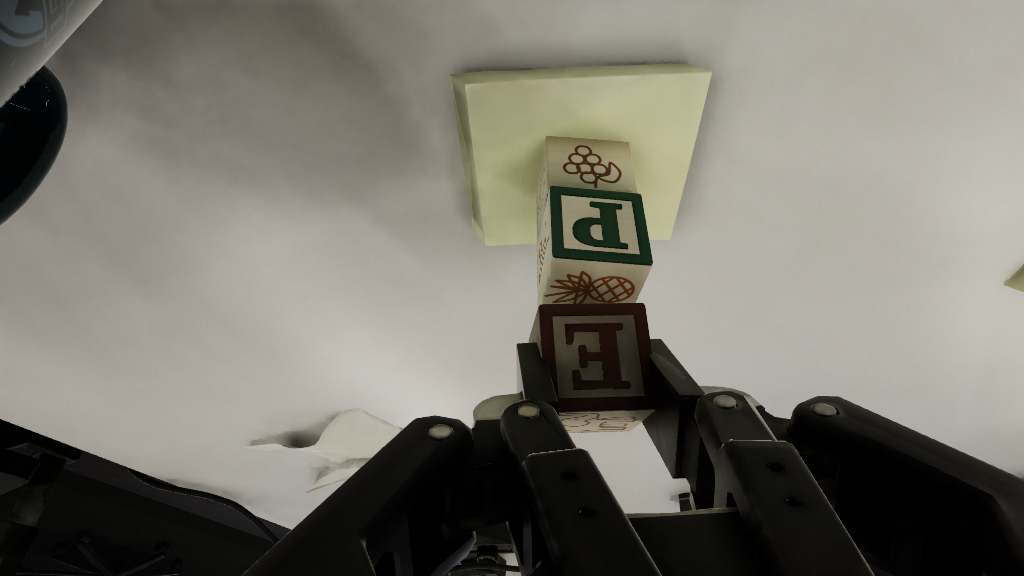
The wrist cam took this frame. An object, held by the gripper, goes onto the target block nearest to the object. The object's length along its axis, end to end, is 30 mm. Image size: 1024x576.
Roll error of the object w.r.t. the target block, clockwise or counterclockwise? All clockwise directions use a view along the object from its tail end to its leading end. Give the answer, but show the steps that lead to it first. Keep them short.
Across its leading end, its midline runs from [532, 323] to [631, 321]
Matched to the target block, that would run from [533, 322] to [631, 322]
So it's rolled about 2° counterclockwise
Answer: counterclockwise
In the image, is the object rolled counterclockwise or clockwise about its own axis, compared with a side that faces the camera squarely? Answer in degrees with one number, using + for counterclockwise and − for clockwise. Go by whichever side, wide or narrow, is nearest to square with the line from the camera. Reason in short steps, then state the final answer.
Across its leading end, its midline runs from [532, 323] to [631, 321]
Square to the camera, that would run from [532, 326] to [633, 317]
So it's rolled about 12° clockwise
Answer: -12
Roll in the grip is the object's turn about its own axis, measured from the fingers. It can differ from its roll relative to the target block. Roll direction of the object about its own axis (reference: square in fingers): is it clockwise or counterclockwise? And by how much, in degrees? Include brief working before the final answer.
Across its leading end, its midline runs from [532, 323] to [631, 321]
Square in the fingers, that would run from [532, 323] to [632, 320]
So it's rolled about 2° clockwise
Answer: 2° clockwise
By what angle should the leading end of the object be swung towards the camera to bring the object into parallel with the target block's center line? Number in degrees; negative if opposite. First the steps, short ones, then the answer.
If it were straight, the object would be seen about 55° from end-on
It's seen about 70° from end-on
Its tail end leans 70 - 55 = 15° farther from the camera, so its leading end points closer to the camera
Answer: -15
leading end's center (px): [582, 322]
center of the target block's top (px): [592, 291]
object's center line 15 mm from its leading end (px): [587, 371]
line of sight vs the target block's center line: 53°
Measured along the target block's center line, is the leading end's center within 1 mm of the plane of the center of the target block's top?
no
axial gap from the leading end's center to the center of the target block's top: 10.9 mm
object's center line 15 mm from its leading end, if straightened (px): [585, 366]
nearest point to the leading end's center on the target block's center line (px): [595, 320]
